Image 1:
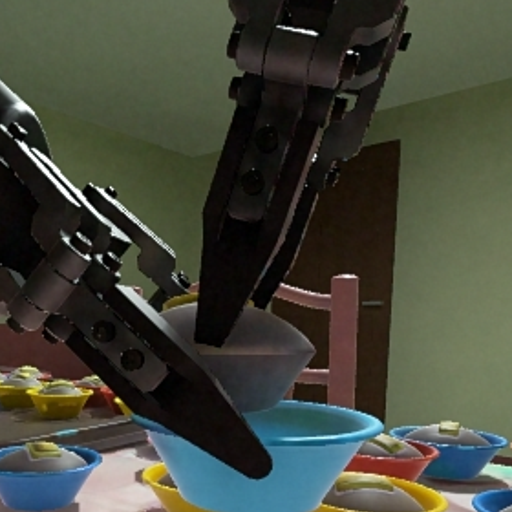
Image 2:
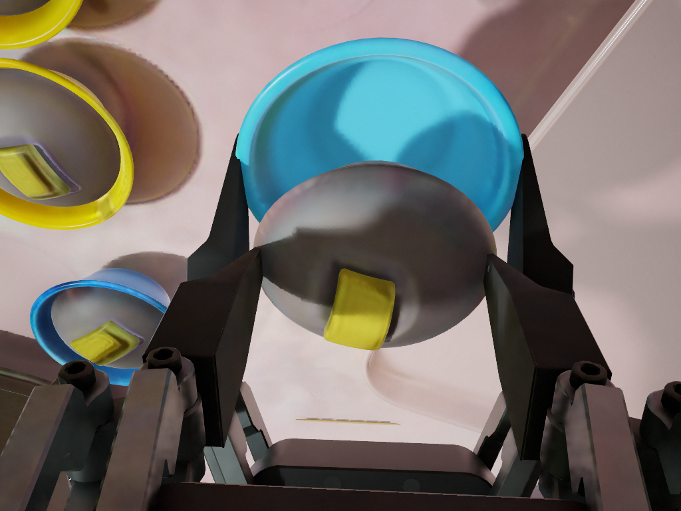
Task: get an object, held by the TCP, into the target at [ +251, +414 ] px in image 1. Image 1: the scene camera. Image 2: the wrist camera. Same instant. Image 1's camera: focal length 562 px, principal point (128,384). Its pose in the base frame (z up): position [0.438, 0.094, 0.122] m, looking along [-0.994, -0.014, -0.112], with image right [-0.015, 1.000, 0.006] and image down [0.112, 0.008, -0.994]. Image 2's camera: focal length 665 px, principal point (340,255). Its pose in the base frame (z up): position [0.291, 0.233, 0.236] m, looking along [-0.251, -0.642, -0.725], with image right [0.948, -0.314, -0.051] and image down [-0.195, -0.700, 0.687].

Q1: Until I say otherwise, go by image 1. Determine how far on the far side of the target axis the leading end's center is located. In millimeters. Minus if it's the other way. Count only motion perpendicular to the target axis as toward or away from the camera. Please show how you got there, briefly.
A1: Image 1: leading end at (211,405), target at (251,414)
Image 2: leading end at (376,219), target at (379,176)
Let g be the gap along the axis, d the offset away from image 1's camera, and s the offset to the right in image 1
s ≈ -13.0 mm
In image 1 it looks 2.5 mm out along the axis: 0.99 g + 0.16 d + 0.01 s = 2.5
In image 2 it looks -0.7 mm across the axis (right is positive): -0.99 d - 0.12 s = -0.7
Solving: g = 2.3 mm, d = 2.3 mm
Answer: 2.3
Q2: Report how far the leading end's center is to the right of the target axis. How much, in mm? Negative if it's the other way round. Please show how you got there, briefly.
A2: Leading end at (211,405), target at (251,414)
Gap along the axis ≈ 2.3 mm
Pushed straight in, it lands at (210,412)
Its miss has a component of 40.7 px left
Scale that way ≈ 3.14 px/mm
Offset = 40.7 / 3.14 = 13.0 mm
Answer: -13.0
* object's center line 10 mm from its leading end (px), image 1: (211,374)
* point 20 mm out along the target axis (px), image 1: (253,352)
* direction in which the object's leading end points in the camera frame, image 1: [-0.01, 0.99, 0.11]
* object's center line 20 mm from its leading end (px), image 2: (374,270)
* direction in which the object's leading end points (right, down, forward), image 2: [0.06, -0.69, 0.72]
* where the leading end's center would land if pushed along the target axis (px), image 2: (376,214)
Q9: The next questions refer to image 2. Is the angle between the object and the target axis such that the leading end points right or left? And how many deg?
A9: 0°
